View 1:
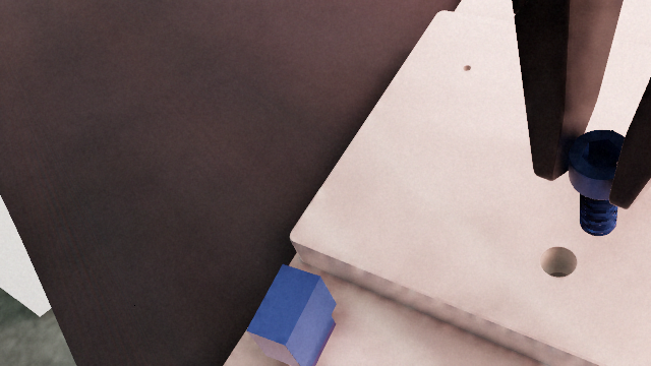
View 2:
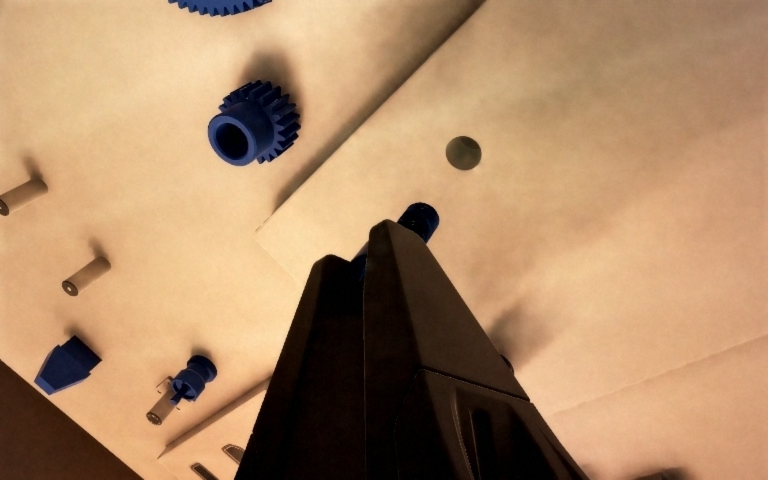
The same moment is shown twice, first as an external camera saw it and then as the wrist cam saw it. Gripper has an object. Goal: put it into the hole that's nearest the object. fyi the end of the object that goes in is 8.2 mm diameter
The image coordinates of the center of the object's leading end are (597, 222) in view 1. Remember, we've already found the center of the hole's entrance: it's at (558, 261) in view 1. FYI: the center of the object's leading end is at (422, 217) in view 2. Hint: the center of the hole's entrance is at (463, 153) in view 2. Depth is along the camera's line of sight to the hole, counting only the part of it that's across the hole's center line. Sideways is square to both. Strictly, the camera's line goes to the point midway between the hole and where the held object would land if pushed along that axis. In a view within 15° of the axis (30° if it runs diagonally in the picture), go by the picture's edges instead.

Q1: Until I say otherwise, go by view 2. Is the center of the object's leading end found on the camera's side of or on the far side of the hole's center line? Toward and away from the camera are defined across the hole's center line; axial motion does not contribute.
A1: Far side

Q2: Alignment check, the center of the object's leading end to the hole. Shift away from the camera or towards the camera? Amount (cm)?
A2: Towards, 0.90 cm

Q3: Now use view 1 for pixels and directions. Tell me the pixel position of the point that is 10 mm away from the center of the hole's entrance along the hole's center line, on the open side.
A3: (558, 241)

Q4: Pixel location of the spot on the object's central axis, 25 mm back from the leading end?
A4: (602, 162)

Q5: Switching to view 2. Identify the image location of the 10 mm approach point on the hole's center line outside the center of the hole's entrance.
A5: (453, 169)

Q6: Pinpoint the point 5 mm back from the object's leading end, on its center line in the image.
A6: (415, 227)

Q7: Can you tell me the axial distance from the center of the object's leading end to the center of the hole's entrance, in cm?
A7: 2.07 cm

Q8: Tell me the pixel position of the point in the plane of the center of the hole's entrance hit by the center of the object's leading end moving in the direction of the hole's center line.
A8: (445, 179)

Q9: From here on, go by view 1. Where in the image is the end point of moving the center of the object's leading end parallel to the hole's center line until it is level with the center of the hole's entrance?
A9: (594, 265)

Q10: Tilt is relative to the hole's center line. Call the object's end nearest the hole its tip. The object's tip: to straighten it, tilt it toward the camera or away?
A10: Toward, by 3°.

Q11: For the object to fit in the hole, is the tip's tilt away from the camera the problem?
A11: Yes
